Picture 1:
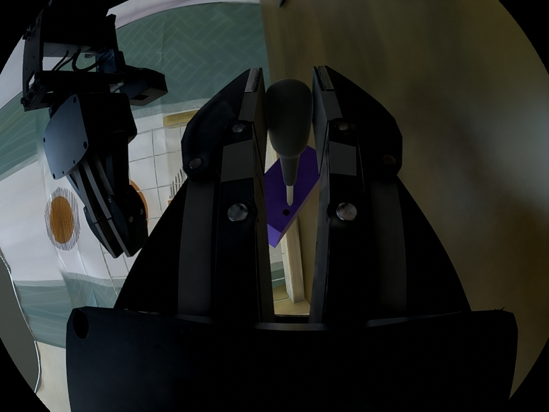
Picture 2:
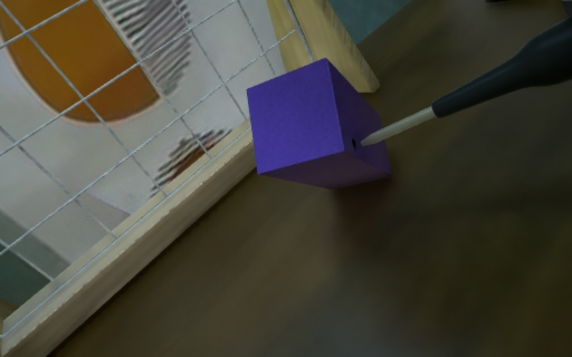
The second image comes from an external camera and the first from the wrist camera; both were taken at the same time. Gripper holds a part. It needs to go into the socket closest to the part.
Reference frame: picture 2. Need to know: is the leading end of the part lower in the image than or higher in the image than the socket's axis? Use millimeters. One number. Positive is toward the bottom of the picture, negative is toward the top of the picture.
0.7
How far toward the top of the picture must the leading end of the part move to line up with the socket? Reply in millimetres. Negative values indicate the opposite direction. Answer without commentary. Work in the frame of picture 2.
0.7
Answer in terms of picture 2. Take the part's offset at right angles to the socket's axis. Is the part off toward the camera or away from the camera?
away from the camera
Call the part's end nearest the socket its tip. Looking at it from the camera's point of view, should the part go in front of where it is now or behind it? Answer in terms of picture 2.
front
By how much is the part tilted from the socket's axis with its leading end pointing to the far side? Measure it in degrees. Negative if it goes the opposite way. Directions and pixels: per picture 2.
5
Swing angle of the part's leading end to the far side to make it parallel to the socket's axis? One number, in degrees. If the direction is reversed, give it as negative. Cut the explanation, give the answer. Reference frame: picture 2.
-5
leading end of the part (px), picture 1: (289, 204)
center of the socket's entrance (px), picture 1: (286, 212)
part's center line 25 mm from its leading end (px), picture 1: (289, 188)
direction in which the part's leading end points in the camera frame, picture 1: [0.07, 0.44, 0.90]
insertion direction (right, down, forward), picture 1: [-0.11, 0.46, 0.88]
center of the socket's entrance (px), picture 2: (354, 144)
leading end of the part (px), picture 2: (361, 143)
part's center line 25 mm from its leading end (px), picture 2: (413, 120)
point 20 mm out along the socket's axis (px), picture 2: (398, 132)
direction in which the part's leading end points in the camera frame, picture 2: [-0.78, 0.35, 0.51]
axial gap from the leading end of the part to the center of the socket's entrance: 1.7 mm
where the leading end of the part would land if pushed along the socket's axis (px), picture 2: (358, 144)
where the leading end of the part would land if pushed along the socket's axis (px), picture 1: (289, 205)
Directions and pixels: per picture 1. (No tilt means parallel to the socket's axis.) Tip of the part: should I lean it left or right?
Left.
